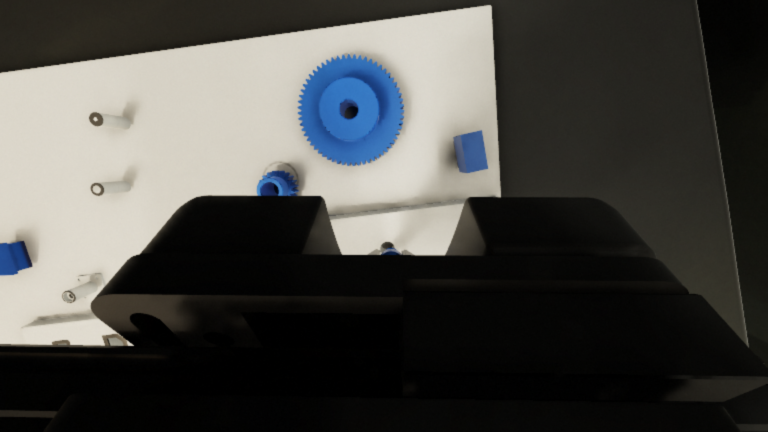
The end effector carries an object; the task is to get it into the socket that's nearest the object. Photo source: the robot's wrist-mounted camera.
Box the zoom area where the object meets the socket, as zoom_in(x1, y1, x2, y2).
zoom_in(330, 200, 430, 300)
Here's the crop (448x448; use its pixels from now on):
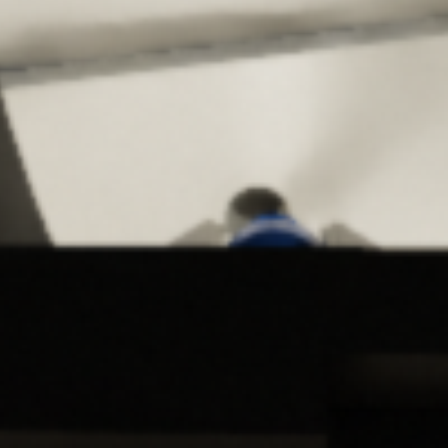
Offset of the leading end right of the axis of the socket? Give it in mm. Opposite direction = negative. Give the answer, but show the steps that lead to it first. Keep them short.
Leading end at (273, 242), socket at (257, 218)
Gap along the axis ≈ 8.5 mm
Pushed straight in, it lands at (272, 223)
Its miss has a component of 14.3 px right
Scale that way ≈ 7.16 px/mm
Offset = 14.3 / 7.16 = 2.0 mm
So: 2.0
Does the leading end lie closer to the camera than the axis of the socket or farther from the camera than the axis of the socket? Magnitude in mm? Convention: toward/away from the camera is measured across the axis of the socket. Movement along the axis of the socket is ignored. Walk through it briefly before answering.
Leading end at (273, 242), socket at (257, 218)
Gap along the axis ≈ 8.5 mm
Pushed straight in, it lands at (272, 223)
Its miss has a component of 5.5 px farther from the camera
Scale that way ≈ 6.88 px/mm
Offset = 5.5 / 6.88 = 0.8 mm
So: 0.8 mm farther
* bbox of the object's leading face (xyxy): [242, 211, 305, 273]
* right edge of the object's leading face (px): (305, 241)
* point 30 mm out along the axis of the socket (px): (260, 295)
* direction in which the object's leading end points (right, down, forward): [0.03, -0.05, 1.00]
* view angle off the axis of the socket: 17°
